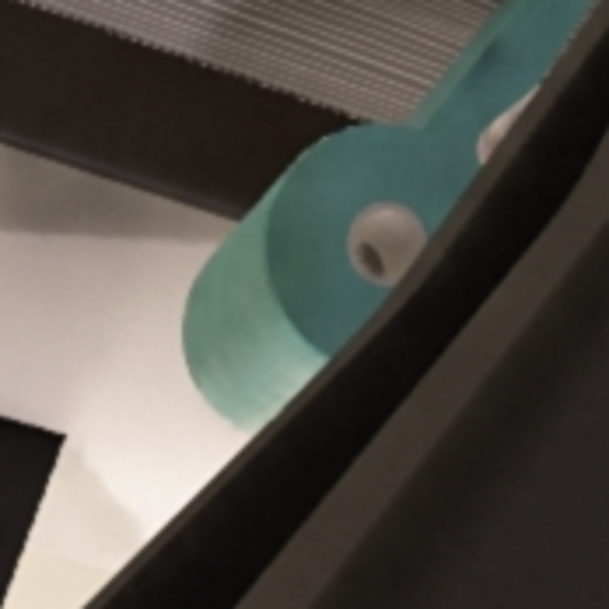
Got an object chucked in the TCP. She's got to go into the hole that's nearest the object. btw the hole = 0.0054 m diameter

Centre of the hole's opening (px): (387, 243)
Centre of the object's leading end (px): (502, 152)
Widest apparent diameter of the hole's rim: 68 px
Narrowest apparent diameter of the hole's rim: 64 px
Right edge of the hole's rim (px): (419, 246)
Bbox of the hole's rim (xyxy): [355, 209, 419, 278]
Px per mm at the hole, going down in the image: 12.6
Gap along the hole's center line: 22.0 mm
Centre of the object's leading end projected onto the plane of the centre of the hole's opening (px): (409, 227)
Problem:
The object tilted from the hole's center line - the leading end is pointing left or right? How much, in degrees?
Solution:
Unclear from this view: probably between 37° left and 6° right. A closer look or another angle would help.
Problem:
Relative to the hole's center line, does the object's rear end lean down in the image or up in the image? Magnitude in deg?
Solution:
Hard to tell from this view: somewhere between 15° up and 28° down. I'd look again from closer, or from another side.
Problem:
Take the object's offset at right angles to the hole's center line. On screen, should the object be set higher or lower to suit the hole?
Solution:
lower
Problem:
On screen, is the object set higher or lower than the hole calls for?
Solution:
higher
